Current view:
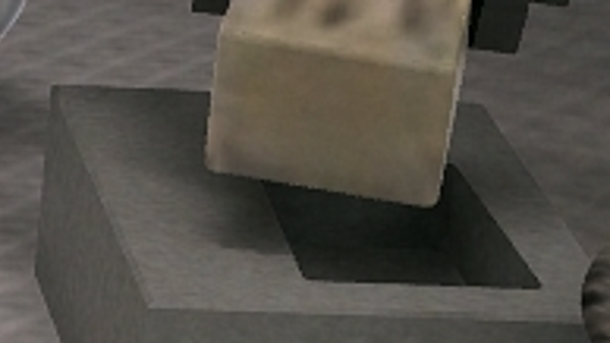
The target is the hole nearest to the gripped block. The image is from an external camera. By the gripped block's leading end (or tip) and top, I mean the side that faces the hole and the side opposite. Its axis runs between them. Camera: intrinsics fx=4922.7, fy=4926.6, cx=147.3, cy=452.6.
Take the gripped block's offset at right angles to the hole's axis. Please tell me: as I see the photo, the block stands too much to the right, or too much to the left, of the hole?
Too much to the left
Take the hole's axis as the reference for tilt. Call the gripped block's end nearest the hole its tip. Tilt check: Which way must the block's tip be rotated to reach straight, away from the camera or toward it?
The tip must be rotated 13° toward the camera.
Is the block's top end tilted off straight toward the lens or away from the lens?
Toward the lens, 13 degrees.
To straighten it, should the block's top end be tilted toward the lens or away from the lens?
Away from the lens, 13 degrees.
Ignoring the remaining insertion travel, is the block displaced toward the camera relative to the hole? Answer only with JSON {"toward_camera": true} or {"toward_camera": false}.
{"toward_camera": false}
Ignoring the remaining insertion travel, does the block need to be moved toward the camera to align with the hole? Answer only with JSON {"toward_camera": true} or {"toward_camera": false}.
{"toward_camera": true}
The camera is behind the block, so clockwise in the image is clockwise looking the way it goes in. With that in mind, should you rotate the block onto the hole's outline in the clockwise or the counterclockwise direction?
Rotate it in the counterclockwise direction.
